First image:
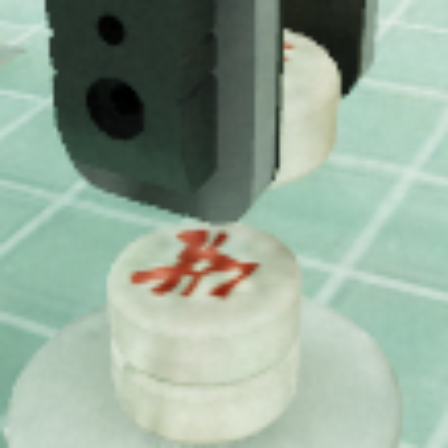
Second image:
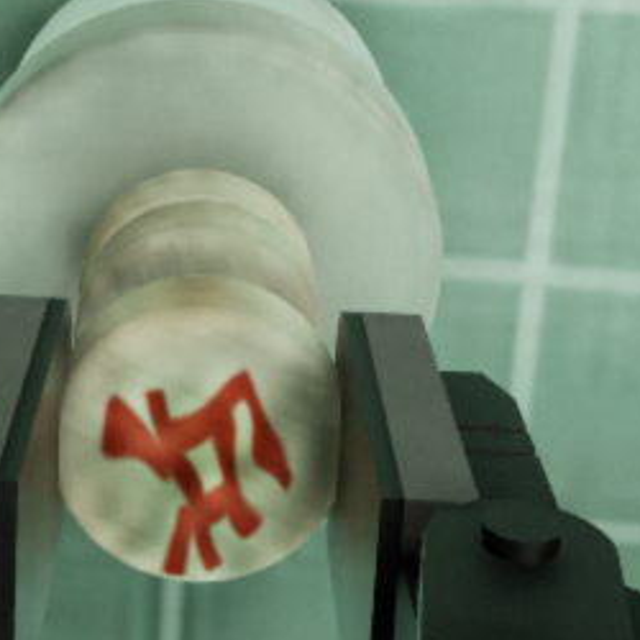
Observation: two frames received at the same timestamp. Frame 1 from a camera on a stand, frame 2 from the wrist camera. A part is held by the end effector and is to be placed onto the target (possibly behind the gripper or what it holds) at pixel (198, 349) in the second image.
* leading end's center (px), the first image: (229, 141)
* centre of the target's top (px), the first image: (204, 268)
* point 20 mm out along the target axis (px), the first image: (196, 126)
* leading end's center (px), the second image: (200, 402)
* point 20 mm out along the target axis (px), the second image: (194, 452)
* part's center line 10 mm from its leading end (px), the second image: (198, 454)
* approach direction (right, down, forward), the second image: [0.01, -0.29, 0.96]
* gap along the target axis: 1.91 cm
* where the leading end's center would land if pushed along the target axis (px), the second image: (203, 308)
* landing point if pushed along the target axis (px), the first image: (234, 277)
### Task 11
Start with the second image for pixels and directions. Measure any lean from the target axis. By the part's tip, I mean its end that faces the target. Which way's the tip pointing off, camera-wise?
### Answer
Away from the camera.
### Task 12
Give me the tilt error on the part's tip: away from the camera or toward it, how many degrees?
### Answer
Away from the camera, 3°
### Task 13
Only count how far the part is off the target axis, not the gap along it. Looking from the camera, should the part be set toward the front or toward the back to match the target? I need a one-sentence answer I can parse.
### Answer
It should be set toward the back.
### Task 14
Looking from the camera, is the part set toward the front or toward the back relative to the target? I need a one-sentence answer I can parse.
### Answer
It is set toward the front.
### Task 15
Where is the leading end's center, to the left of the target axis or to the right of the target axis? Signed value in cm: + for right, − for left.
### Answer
0.04
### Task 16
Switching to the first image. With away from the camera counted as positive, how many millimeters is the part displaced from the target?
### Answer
-2.4 mm
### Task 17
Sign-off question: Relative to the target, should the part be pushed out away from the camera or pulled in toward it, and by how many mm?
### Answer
Out away from the camera, 2.4 mm
